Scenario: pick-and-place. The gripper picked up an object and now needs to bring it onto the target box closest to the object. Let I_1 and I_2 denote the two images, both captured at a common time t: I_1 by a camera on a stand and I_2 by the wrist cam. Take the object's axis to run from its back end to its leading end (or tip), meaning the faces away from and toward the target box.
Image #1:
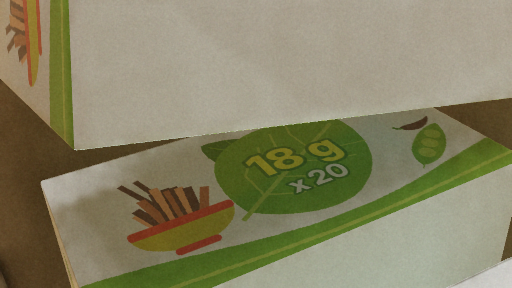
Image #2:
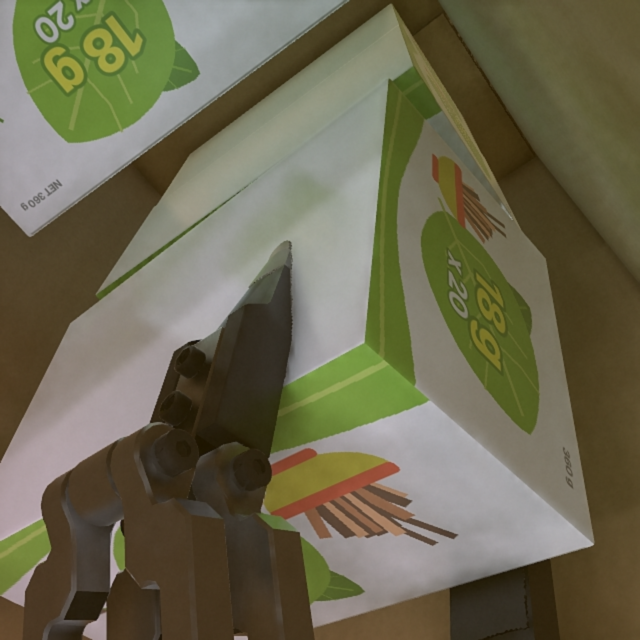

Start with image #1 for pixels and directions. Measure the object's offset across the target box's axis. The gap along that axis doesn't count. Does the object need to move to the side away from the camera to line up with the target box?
Yes

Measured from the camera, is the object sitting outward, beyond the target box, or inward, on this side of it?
Inward

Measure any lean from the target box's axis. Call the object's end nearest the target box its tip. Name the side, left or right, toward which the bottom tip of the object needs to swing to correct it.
right

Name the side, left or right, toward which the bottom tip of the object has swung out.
left

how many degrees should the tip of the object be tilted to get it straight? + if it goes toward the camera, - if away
-14.3°

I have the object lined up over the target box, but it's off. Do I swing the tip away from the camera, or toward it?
Away from the camera.

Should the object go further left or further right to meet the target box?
left
